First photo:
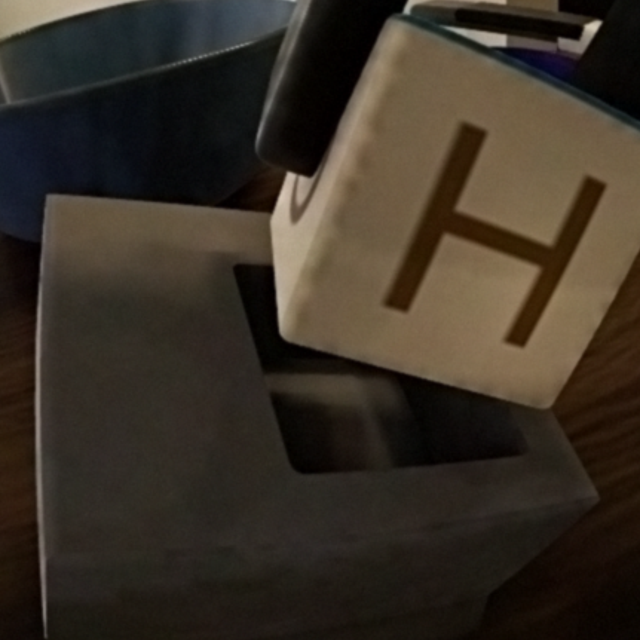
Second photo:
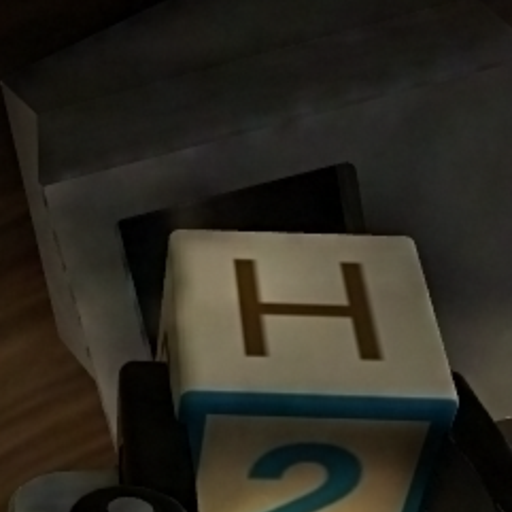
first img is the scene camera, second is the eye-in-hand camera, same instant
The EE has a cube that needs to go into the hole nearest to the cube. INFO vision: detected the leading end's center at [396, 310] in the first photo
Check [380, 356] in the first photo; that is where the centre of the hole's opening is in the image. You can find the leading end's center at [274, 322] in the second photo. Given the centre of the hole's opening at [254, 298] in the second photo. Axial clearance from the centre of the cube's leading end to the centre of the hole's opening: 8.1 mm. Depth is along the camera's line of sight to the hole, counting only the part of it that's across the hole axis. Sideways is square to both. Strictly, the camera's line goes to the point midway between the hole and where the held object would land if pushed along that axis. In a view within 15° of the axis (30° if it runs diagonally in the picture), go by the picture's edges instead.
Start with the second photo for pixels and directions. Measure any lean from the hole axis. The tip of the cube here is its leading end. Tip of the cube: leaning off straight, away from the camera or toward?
Toward
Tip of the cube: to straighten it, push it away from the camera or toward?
Away
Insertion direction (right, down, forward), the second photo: [-0.01, -0.53, 0.85]
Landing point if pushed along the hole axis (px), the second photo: [265, 295]
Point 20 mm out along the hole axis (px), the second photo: [277, 369]
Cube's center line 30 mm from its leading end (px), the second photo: [299, 490]
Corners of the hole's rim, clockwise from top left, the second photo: [111, 221], [354, 159], [387, 370], [164, 423]
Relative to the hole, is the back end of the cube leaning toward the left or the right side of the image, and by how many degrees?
Toward the left side, 7 degrees
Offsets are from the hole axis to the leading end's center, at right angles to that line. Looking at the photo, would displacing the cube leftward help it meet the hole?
Yes
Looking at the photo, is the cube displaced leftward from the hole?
No
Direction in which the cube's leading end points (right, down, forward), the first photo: [-0.31, 0.85, 0.43]
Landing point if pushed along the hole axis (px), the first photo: [369, 357]
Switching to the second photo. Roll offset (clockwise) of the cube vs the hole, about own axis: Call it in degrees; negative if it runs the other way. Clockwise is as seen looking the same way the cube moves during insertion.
16
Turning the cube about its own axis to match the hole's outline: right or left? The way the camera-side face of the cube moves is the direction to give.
Left
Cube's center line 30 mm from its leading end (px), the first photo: [501, 65]
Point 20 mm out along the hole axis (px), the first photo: [451, 229]
